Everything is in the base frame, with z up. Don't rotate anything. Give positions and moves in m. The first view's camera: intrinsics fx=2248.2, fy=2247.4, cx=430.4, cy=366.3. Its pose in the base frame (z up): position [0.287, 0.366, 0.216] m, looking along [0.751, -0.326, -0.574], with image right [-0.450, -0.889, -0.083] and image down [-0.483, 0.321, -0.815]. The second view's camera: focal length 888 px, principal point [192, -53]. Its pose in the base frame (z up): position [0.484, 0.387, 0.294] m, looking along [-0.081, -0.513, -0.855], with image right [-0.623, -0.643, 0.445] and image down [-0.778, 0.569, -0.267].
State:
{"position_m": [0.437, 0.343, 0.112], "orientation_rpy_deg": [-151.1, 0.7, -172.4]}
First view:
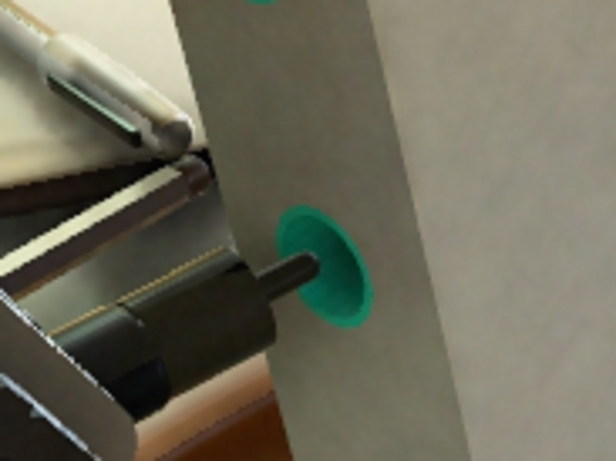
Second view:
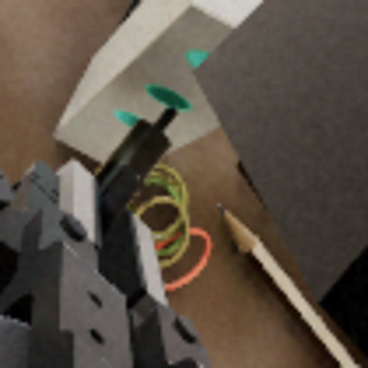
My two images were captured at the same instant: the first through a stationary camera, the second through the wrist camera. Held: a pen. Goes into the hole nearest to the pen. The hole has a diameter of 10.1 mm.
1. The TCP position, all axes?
[0.437, 0.343, 0.112]
